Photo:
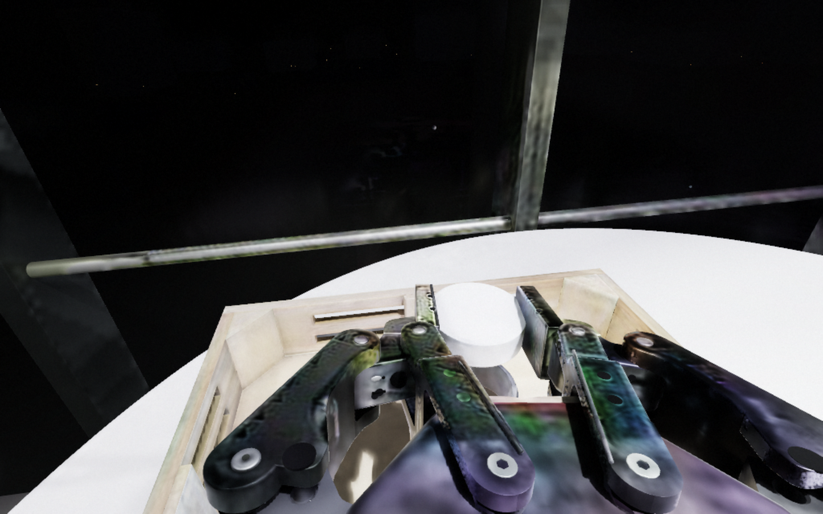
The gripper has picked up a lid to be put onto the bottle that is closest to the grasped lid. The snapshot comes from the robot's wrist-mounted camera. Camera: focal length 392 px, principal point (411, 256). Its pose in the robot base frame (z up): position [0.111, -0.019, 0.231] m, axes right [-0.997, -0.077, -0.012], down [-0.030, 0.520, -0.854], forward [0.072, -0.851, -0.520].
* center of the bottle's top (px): (474, 383)
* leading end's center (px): (474, 331)
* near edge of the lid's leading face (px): (470, 366)
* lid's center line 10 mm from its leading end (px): (476, 313)
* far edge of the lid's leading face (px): (477, 302)
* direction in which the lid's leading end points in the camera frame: [-0.02, 0.85, 0.53]
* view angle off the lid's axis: 48 degrees
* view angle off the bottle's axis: 41 degrees
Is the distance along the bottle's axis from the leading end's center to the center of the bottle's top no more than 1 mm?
no
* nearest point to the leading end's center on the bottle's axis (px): (478, 350)
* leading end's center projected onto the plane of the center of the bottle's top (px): (471, 363)
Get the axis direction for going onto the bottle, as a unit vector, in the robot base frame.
[0.00, 0.00, -1.00]
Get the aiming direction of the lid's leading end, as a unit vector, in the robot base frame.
[0.03, -0.01, -1.00]
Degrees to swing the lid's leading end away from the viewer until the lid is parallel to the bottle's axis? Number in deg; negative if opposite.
0
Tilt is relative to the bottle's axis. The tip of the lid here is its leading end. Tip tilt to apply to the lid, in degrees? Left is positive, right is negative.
-2°
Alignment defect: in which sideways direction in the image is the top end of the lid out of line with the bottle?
Right
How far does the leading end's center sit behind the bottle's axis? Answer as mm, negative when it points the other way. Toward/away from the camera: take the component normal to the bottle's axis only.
11.0
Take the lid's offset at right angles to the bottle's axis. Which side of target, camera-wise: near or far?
Far.
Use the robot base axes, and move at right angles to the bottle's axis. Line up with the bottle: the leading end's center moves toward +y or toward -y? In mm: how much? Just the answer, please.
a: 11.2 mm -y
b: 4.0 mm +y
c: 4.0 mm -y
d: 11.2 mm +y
d
